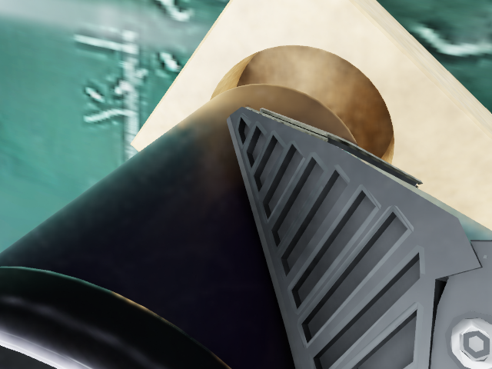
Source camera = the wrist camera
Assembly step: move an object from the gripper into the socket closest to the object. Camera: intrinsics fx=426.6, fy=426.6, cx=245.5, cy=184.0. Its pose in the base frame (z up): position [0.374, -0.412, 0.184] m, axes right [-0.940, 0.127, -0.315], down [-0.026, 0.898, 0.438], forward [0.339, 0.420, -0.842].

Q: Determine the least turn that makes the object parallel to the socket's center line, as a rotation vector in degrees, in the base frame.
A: [1, 0, 0]
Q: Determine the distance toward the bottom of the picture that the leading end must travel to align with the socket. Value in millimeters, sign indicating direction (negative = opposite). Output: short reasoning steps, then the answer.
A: Leading end at (268, 176), socket at (292, 144)
Gap along the axis ≈ 9.7 mm
Pushed straight in, it lands at (276, 164)
Its miss has a component of 22.4 px toward the bottom of the picture
Scale that way ≈ 2.74 px/mm
Offset = 22.4 / 2.74 = 8.2 mm
So: -8.2
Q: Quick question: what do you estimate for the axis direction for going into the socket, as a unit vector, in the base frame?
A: [0.00, 0.00, -1.00]
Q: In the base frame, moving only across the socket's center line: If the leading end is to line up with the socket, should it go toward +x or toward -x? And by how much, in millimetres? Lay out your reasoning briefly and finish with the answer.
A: Move to the right ≈ 5.4 mm, along [-0.99, 0.13, 0.00]
Move toward the bottom of the picture ≈ -8.2 mm, along [0.13, 0.99, 0.00]
x: 5.4 × -0.99 + -8.2 × 0.13 = -6.4 mm
So: -x, 6.4 mm
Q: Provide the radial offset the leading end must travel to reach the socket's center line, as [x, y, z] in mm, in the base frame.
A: [-6.5, -7.4, 0.0]
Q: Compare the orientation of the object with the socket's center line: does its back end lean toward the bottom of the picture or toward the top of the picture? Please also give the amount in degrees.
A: Down, 1°
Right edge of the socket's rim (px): (393, 156)
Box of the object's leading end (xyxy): [183, 82, 366, 255]
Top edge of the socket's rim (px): (298, 45)
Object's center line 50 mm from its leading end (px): (207, 273)
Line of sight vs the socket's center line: 25°
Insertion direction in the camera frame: [0.32, -0.44, 0.84]
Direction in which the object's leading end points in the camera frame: [0.32, -0.45, 0.84]
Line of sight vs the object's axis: 31°
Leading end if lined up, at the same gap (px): (285, 155)
